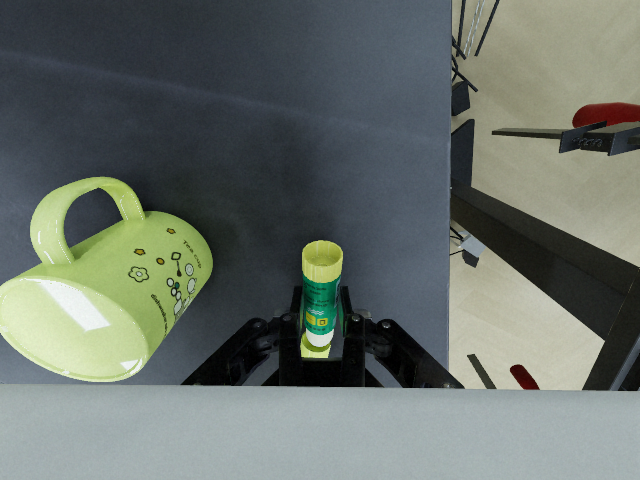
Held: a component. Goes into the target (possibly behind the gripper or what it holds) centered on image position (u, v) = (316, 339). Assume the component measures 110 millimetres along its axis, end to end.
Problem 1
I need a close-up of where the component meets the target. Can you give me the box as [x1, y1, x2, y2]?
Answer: [250, 220, 400, 370]
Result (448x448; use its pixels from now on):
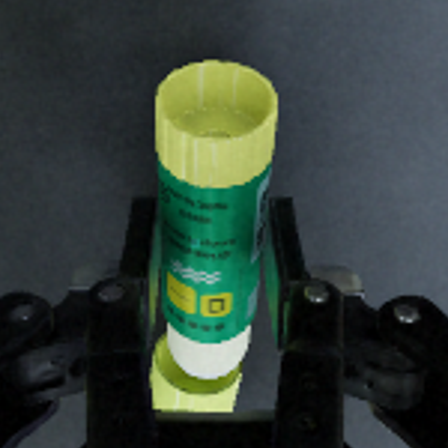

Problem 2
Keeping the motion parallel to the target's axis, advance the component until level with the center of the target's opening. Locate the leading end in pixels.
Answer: (204, 361)

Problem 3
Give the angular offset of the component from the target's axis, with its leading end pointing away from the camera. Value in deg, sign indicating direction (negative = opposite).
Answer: 13

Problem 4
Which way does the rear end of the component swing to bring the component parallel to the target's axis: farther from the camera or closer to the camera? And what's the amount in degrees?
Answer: farther, 13°

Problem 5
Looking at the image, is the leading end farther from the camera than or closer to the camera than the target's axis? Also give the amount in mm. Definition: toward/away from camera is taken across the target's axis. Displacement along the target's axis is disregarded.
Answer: closer, 1 mm

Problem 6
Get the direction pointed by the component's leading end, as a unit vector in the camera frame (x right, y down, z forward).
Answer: [-0.02, 0.79, 0.61]

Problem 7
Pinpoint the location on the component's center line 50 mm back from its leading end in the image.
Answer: (211, 250)

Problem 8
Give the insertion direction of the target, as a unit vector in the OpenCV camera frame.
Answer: [-0.14, 0.89, 0.44]

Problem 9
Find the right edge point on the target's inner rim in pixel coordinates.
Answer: (238, 366)

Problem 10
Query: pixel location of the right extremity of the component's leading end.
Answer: (244, 350)

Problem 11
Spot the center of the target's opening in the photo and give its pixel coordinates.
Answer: (198, 357)

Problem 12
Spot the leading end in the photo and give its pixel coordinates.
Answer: (207, 344)

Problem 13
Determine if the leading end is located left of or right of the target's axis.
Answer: right

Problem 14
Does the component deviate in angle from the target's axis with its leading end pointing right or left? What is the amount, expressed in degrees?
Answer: right, 5°

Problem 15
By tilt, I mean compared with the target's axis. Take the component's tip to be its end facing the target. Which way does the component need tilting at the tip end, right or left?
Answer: Left

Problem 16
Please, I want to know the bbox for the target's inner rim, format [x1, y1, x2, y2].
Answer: [158, 326, 237, 392]
